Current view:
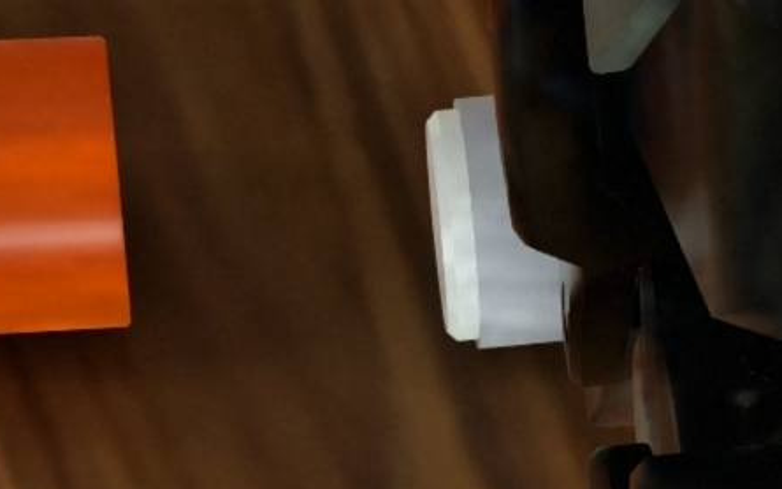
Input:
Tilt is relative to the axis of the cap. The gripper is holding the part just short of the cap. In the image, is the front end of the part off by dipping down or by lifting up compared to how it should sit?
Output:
down
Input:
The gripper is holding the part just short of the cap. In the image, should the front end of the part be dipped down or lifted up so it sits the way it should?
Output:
up
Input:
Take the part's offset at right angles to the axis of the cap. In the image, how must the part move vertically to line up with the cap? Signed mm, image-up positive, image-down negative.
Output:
+6.0 mm
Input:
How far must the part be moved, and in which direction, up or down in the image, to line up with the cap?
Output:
6.0 mm up
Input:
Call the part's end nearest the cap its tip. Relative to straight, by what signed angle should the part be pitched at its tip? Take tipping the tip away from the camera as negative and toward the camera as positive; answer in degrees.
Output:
+8.0°
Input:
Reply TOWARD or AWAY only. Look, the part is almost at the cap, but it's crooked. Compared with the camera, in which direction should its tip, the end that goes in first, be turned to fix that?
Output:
TOWARD
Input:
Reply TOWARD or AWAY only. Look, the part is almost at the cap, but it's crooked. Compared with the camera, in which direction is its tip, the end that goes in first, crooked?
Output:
AWAY
